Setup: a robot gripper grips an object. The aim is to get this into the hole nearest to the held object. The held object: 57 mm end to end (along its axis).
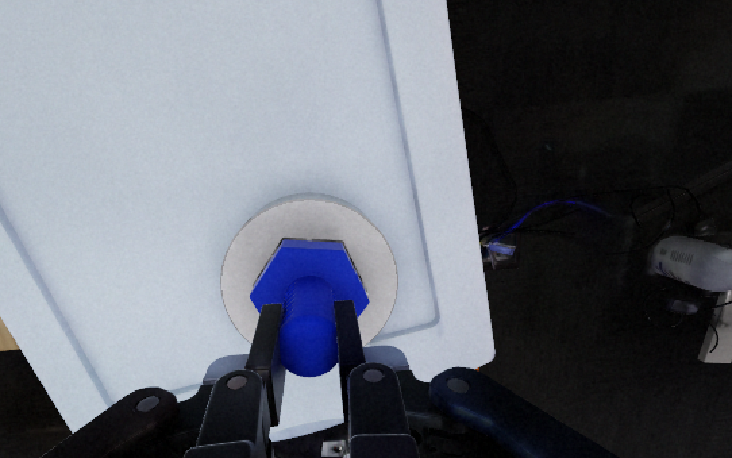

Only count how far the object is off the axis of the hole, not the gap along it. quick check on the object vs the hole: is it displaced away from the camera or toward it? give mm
toward the camera, 5 mm
